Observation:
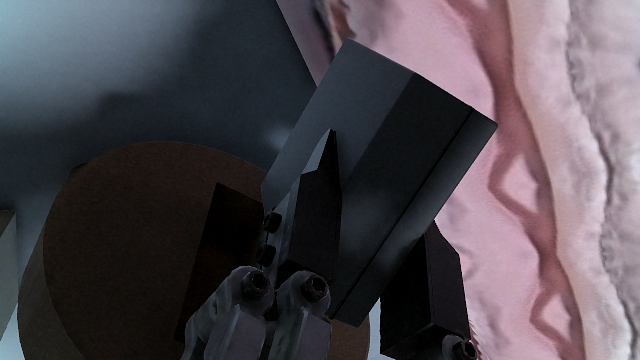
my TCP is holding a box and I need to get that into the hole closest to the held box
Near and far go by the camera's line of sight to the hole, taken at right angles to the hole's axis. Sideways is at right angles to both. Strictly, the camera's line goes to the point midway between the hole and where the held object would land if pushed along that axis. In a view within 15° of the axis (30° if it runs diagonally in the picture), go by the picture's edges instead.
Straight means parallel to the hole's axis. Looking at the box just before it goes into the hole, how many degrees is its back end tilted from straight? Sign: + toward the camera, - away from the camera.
-16.5°
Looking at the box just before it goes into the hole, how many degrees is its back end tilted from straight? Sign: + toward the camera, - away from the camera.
-16.5°
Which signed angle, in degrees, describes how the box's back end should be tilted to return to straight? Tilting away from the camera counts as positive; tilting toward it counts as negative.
-16.5°
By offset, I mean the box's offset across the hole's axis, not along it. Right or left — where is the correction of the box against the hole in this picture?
Left
